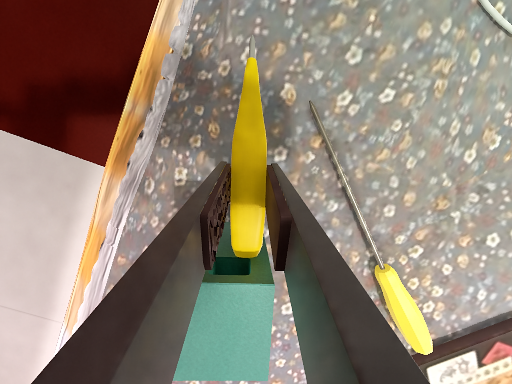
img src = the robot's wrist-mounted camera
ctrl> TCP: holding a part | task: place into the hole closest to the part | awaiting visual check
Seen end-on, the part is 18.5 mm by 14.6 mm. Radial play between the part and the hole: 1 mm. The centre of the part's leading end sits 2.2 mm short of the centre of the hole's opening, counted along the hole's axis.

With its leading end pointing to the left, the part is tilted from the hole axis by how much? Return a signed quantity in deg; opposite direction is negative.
-1

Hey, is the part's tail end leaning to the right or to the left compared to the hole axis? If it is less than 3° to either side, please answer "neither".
neither

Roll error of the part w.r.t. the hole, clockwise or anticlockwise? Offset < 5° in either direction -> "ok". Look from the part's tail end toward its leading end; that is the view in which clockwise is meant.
ok

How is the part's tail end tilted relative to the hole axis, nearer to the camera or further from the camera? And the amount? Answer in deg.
Further, 2°

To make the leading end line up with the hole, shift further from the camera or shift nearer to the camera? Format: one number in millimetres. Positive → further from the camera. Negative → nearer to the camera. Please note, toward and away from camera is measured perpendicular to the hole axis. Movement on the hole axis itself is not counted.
-9

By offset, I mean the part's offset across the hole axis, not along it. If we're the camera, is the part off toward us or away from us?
away from us

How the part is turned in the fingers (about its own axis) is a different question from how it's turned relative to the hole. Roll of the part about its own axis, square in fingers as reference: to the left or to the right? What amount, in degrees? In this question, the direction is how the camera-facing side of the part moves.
Right, 2°

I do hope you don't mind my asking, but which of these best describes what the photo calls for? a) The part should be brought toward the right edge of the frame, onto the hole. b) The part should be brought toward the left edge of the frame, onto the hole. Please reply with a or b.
b

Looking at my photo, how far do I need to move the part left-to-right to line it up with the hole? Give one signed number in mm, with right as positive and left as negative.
-8 mm
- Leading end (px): [246, 253]
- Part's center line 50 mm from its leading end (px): [249, 163]
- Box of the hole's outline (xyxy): [207, 256, 250, 275]
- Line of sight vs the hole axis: 59°
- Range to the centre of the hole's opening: 9.9 cm
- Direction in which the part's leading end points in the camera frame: [-0.03, 0.99, 0.12]
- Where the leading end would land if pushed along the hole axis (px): [246, 257]
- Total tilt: 2°
